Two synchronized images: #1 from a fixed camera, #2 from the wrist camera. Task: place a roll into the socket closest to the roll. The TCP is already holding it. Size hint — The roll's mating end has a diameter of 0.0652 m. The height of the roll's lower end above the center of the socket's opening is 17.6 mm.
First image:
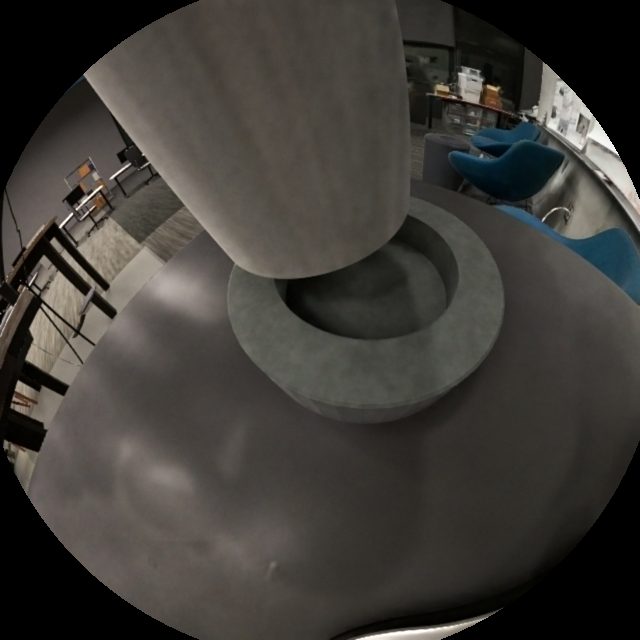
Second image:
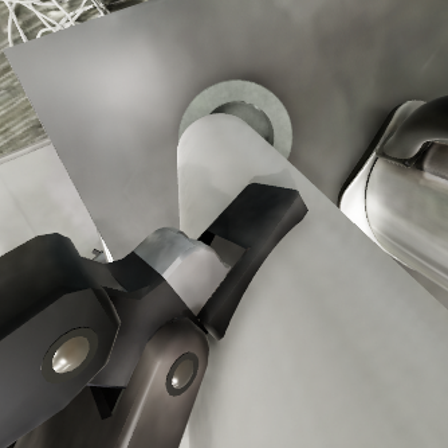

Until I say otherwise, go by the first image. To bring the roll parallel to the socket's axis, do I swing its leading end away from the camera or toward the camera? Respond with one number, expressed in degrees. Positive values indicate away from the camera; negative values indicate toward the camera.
-9

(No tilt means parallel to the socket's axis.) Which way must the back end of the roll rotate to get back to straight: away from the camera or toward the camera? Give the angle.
Away from the camera, 9°

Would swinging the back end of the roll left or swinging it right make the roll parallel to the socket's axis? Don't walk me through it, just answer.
Right

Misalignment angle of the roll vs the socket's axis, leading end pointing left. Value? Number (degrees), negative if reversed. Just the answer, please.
-6

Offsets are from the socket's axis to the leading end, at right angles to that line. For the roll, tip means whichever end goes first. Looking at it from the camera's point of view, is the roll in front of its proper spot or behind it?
behind
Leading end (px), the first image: [309, 200]
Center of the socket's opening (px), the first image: [366, 255]
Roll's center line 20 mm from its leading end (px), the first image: [290, 150]
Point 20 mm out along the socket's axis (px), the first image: [364, 205]
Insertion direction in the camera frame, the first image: [0.15, 0.53, 0.84]
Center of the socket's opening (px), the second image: [238, 138]
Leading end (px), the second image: [218, 152]
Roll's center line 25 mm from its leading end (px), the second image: [224, 164]
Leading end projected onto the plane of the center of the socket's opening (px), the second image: [217, 148]
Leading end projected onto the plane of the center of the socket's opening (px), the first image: [318, 239]

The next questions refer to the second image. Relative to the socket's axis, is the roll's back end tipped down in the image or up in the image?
Down
